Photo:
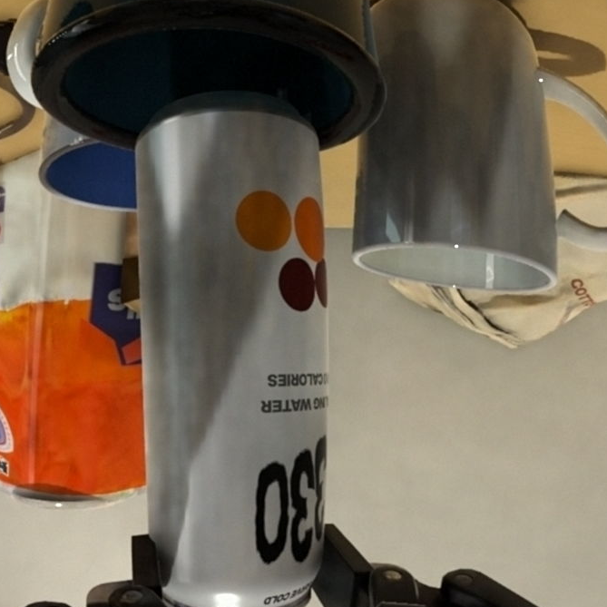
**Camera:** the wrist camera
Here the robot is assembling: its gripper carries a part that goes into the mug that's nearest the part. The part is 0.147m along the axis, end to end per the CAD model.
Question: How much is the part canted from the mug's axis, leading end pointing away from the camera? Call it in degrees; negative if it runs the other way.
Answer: 0.3
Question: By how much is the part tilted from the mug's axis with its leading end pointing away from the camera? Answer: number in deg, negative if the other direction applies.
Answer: 0.3
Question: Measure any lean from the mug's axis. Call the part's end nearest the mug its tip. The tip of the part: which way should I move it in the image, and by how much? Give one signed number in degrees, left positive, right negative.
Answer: -5.7°
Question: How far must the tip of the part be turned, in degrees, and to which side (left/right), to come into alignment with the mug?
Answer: 5.7 degrees, right
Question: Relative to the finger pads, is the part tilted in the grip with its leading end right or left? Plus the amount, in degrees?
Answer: left, 0.7 deg
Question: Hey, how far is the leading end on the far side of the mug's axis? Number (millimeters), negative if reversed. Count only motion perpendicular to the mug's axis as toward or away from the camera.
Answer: 4.3
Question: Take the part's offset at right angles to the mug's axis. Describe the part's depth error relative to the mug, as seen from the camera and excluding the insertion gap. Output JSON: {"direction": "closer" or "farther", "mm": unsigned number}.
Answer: {"direction": "farther", "mm": 4.3}
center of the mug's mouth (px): (205, 103)
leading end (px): (225, 122)
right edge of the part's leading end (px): (301, 123)
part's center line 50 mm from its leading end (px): (235, 277)
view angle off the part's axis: 65.1 deg
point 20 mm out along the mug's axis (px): (202, 161)
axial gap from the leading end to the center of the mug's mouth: 4.6 mm
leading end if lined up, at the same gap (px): (204, 115)
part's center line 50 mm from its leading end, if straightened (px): (218, 277)
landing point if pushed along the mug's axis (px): (225, 110)
